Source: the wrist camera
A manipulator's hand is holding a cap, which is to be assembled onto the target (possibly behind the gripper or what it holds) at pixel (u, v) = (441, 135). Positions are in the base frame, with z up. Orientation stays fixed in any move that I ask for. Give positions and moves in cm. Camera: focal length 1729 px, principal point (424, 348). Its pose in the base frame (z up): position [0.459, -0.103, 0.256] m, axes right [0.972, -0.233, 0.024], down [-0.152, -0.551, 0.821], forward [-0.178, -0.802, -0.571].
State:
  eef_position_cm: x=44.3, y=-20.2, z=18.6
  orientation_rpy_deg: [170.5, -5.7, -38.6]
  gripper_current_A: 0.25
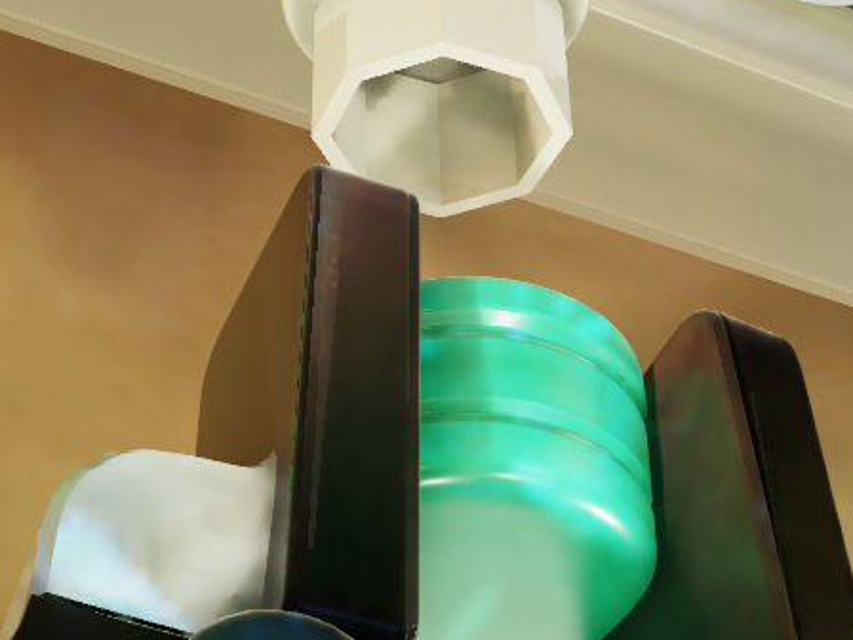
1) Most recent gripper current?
0.25 A
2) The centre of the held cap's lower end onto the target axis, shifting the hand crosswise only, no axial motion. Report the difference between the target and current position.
x=-0.1, y=0.3, z=0.0
